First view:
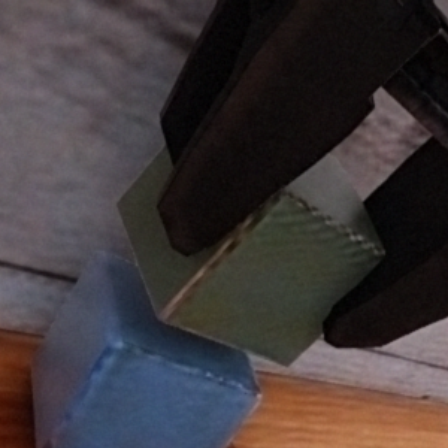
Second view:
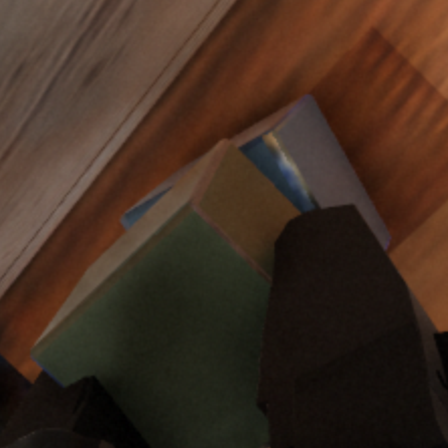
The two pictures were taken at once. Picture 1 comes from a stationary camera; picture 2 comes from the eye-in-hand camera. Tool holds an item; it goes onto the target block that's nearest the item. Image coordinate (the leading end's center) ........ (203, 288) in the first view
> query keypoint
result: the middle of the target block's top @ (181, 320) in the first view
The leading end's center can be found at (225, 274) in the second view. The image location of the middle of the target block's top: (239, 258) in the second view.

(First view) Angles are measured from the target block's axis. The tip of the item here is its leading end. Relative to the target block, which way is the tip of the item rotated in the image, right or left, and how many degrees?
Left, 8 degrees
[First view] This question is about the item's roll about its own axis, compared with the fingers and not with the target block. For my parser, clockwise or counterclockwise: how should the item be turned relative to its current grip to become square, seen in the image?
clockwise
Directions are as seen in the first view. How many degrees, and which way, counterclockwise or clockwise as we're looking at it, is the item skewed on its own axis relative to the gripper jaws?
12 degrees counterclockwise
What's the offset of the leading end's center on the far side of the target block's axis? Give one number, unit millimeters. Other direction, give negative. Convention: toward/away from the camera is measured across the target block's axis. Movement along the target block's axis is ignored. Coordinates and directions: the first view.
0.2
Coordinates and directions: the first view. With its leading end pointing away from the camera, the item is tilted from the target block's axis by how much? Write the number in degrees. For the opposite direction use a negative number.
1
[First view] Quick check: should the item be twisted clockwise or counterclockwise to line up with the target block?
clockwise
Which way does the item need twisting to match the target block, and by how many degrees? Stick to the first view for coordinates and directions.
Clockwise, 12°
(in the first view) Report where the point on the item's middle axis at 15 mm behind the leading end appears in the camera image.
(257, 231)
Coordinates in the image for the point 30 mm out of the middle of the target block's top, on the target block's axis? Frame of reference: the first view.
(270, 187)
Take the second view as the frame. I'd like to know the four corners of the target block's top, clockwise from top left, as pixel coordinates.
(114, 219), (270, 128), (369, 299), (212, 371)
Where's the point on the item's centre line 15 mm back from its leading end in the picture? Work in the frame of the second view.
(210, 316)
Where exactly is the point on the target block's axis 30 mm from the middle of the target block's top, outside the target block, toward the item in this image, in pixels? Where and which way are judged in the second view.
(176, 338)
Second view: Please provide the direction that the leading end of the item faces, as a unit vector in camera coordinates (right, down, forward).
[0.13, -0.45, 0.88]
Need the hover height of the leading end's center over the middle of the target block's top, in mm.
7.6
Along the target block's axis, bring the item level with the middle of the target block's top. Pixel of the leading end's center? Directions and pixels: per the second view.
(238, 257)
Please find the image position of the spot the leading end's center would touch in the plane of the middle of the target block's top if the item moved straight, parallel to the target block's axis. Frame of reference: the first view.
(182, 320)
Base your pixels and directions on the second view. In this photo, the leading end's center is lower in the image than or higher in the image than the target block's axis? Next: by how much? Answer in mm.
0.2 mm higher
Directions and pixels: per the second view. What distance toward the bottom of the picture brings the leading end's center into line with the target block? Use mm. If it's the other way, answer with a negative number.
0.2
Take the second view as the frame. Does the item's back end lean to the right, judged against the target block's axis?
yes
